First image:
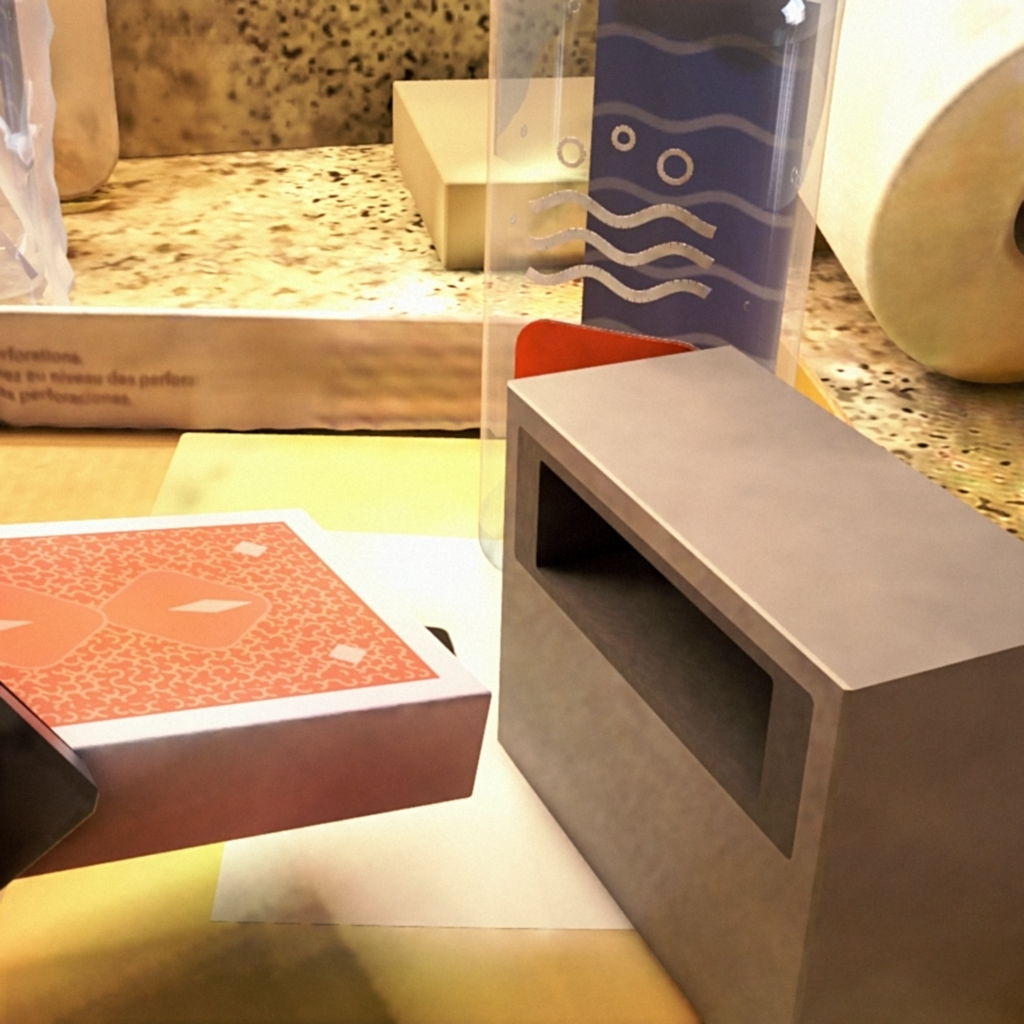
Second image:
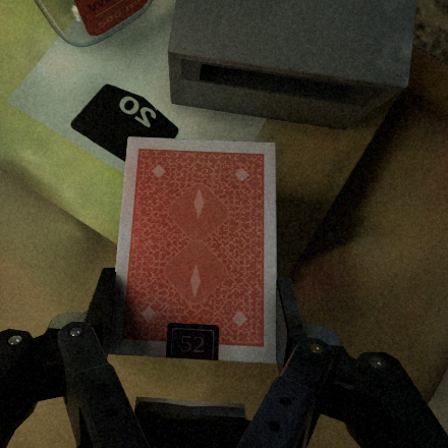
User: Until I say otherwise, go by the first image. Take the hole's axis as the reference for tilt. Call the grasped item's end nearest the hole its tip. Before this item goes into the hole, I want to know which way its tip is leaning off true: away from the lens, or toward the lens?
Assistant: Away from the lens

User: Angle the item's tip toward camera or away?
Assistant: toward

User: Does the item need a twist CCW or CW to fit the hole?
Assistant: It needs a 2° twist CW.

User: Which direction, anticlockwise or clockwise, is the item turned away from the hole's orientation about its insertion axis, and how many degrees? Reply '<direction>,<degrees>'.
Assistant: anticlockwise,2

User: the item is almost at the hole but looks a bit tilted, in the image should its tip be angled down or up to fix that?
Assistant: its tip should be angled up.

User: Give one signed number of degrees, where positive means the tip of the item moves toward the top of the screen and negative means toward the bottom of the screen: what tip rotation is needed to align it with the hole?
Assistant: 5

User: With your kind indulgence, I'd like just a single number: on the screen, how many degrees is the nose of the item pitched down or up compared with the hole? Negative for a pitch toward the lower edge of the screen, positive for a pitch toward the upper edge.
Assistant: -5°

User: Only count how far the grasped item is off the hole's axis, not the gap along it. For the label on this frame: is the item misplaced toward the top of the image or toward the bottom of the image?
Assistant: Top

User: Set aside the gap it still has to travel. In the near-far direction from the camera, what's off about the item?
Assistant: It's too far from the camera.

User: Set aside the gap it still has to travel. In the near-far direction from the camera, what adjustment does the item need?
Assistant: Move it nearer the camera.

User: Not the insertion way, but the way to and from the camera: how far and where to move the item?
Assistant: 31.5 mm closer to the camera
